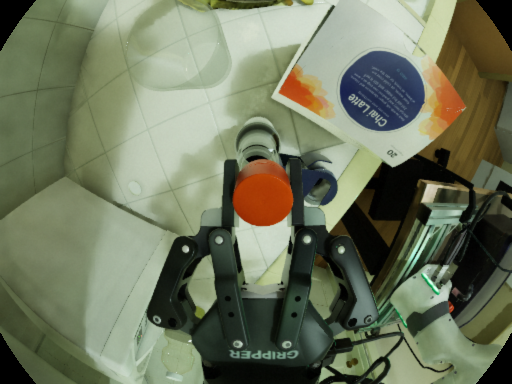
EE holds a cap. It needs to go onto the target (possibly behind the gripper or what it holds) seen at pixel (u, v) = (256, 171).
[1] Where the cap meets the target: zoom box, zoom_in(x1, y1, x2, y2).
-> zoom_in(190, 120, 300, 230)
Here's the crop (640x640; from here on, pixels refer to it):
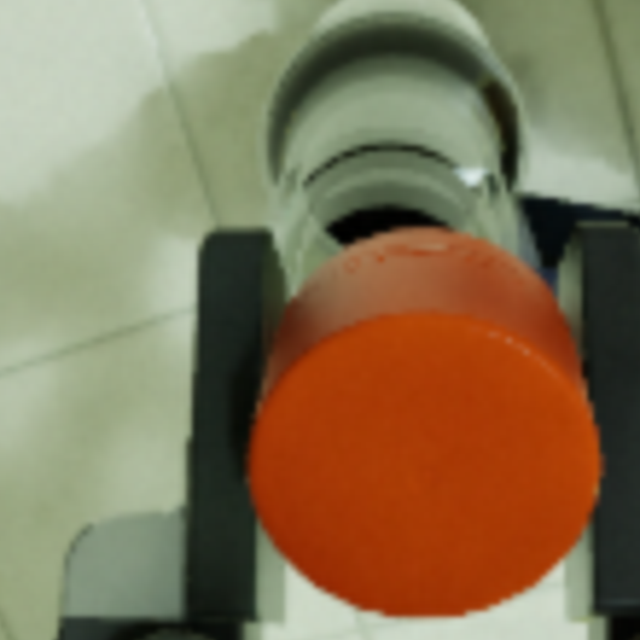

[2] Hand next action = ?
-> Shift the cap 3.8 mm to the left and 5.4 mm nearer to the camera. Then push it straight on.
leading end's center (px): [423, 372]
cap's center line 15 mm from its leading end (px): [423, 440]
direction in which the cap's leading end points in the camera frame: [0.03, -0.46, 0.89]
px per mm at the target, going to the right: 9.3
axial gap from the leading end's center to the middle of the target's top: 7.5 mm
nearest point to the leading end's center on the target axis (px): [387, 323]
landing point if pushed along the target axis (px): [422, 345]
